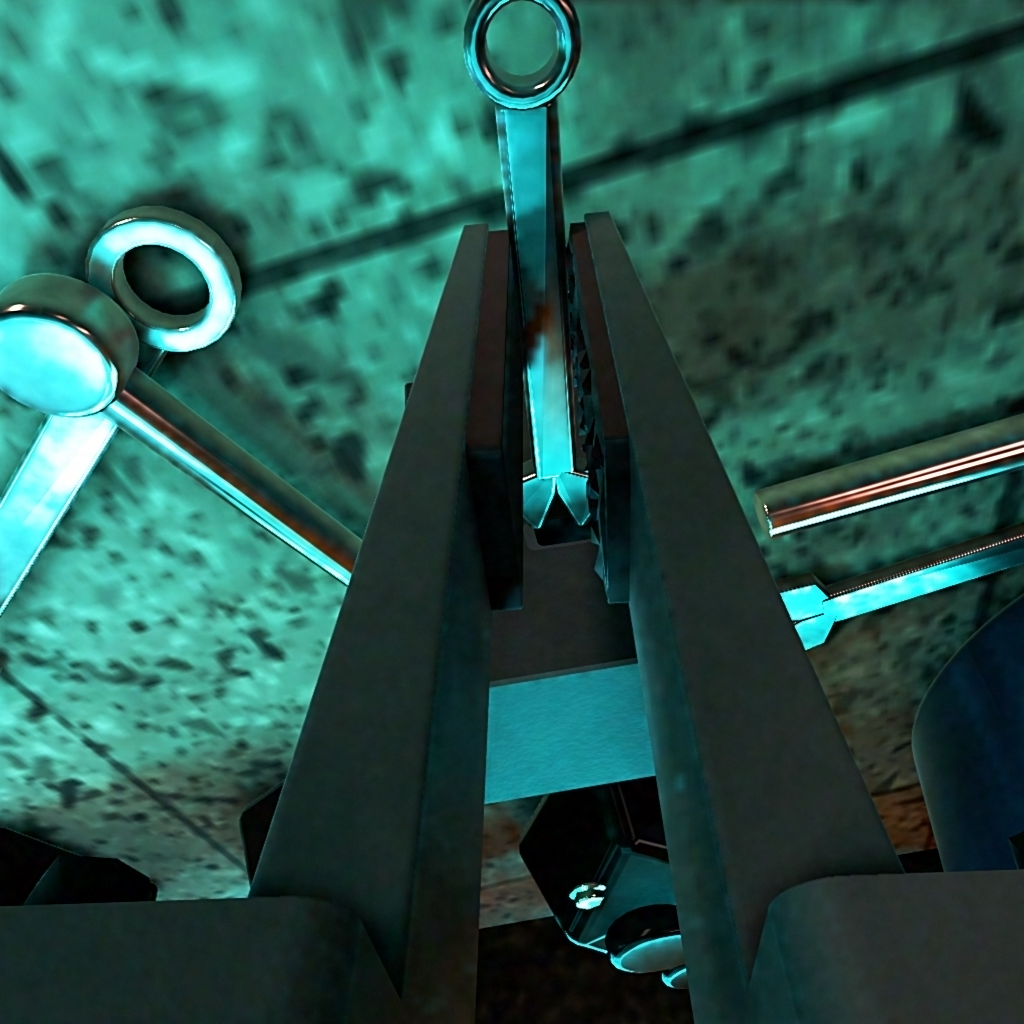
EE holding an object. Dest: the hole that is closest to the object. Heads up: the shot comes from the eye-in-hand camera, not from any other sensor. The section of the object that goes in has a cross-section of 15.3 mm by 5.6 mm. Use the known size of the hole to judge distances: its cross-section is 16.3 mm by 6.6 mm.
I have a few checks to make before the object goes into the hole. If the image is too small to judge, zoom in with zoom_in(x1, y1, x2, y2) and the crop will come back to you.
zoom_in(270, 150, 710, 590)
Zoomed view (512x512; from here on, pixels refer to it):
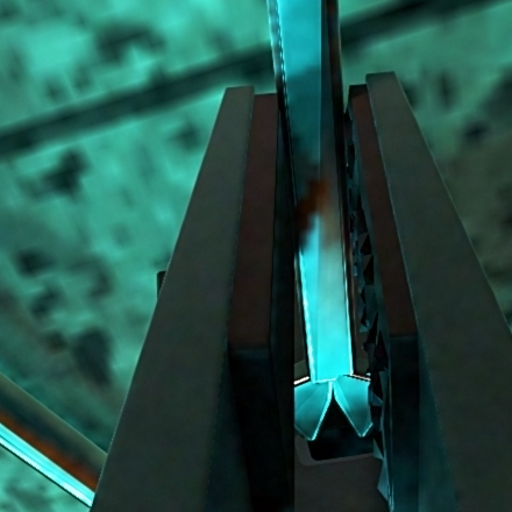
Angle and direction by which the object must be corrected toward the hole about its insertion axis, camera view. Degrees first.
7° counterclockwise
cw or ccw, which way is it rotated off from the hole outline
cw
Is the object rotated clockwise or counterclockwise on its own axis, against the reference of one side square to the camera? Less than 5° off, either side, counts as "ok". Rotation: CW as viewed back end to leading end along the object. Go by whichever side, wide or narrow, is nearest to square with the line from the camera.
ok
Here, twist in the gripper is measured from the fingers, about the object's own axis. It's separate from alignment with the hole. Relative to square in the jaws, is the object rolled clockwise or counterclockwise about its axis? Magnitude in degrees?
0°
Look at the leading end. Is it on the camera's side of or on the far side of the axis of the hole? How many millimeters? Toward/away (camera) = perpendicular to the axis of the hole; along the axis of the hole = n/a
1.6 mm to the far side
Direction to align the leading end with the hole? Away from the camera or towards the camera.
towards
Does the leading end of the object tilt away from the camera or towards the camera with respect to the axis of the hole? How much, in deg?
1° away
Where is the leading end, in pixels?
(335, 430)
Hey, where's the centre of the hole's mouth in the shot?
(361, 439)
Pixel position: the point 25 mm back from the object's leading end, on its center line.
(325, 294)
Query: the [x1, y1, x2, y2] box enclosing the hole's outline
[306, 419, 417, 460]
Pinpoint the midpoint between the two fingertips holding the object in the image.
(316, 166)
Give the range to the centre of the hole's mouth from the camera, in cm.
13.2 cm
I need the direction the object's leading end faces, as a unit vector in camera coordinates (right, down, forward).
[0.10, 0.74, 0.67]
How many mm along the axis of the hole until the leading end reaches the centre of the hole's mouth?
0.6 mm
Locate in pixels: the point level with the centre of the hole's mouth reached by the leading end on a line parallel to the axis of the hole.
(336, 433)
